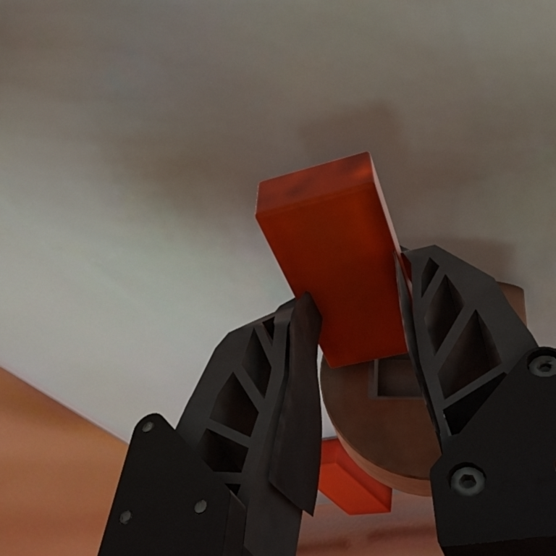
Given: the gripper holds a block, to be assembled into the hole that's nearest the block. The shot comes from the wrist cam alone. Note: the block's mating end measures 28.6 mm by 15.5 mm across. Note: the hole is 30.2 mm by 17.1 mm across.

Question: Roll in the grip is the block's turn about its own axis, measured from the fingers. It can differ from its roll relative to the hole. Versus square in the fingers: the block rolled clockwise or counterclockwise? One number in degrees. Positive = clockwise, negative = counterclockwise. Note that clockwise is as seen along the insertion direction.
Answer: -3
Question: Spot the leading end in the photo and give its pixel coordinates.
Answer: (376, 341)
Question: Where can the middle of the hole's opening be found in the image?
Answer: (426, 369)
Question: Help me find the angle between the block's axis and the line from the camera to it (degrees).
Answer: 43 degrees
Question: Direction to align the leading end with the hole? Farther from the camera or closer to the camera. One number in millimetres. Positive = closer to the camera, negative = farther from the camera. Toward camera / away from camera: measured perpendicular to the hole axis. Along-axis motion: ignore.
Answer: 7.5
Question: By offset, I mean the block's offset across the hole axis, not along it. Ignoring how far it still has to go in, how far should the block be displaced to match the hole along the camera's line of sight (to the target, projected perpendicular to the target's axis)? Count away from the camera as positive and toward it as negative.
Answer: -7.5 mm
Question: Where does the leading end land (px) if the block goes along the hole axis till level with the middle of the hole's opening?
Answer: (378, 351)
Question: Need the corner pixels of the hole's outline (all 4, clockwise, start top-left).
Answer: (375, 343), (478, 343), (482, 398), (373, 396)
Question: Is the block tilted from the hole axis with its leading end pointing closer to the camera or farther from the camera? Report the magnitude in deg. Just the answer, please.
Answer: closer, 15 degrees
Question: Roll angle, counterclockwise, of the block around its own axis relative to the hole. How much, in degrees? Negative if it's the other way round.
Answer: 9
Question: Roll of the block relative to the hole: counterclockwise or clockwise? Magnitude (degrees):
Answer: counterclockwise, 9 degrees
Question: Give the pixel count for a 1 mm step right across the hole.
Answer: 3.5
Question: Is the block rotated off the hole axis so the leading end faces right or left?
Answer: right
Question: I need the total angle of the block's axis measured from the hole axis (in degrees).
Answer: 17 degrees
